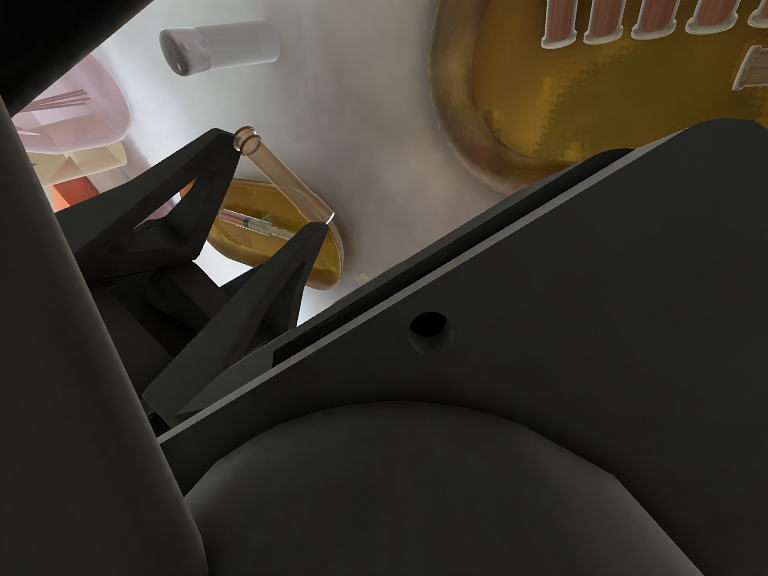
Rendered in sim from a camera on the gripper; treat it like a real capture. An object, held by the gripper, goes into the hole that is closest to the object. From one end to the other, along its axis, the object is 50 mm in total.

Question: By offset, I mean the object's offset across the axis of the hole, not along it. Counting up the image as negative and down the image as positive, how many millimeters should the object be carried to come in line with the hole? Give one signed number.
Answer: -6.2 mm
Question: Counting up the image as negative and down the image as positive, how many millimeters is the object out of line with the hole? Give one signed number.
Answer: +6.2 mm
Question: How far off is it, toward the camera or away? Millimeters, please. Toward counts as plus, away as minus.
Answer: -9.5 mm
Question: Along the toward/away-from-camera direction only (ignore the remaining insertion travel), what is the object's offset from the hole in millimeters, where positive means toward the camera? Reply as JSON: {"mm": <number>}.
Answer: {"mm": -9.5}
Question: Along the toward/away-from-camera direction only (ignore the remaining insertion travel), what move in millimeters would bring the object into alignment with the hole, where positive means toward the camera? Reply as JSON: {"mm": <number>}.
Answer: {"mm": 9.5}
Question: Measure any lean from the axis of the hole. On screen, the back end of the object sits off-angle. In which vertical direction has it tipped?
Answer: Down
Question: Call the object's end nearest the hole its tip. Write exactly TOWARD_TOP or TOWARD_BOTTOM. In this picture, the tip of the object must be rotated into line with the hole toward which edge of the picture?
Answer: TOWARD_BOTTOM
